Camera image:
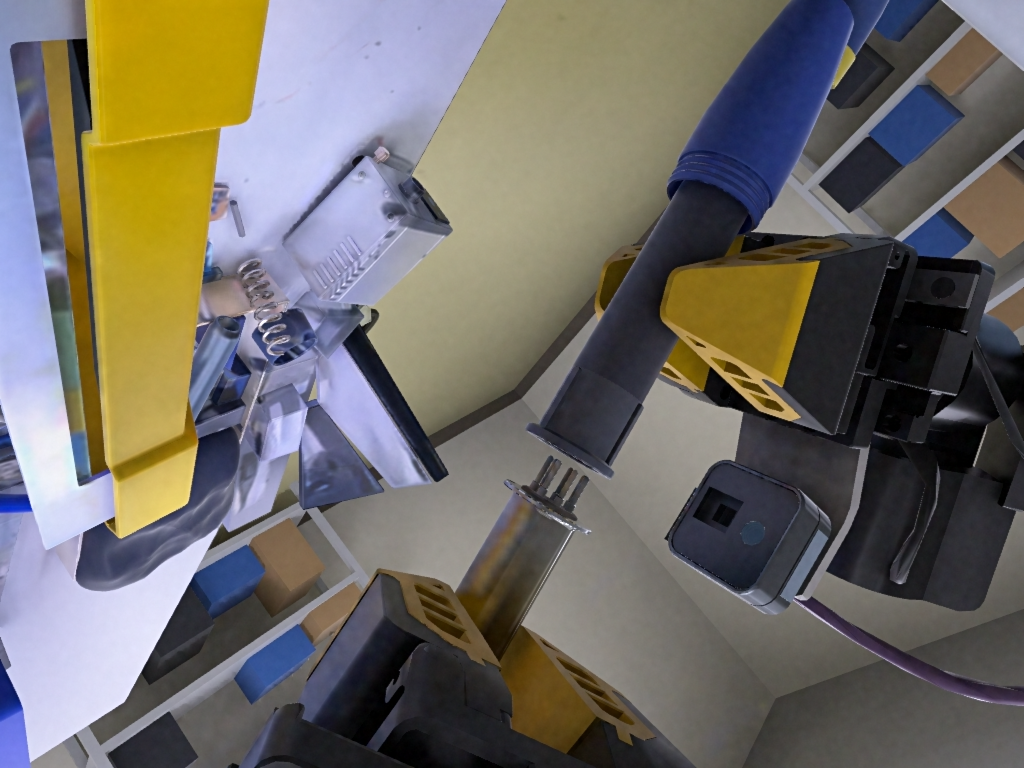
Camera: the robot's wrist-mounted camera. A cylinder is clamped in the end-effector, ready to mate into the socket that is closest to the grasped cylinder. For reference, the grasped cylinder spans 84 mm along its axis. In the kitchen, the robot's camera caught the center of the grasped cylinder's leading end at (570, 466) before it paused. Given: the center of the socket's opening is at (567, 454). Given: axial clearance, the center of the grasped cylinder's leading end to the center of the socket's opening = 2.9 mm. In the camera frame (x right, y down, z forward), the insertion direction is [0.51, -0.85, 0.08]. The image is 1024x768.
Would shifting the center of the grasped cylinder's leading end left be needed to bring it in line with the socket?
yes
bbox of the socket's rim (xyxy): [537, 436, 598, 472]
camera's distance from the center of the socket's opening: 20.4 cm
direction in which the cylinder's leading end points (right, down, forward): [0.51, -0.86, 0.07]
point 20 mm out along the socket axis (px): (533, 512)
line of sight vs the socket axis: 88.0°
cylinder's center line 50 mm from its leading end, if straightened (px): (481, 619)
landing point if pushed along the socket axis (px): (575, 458)
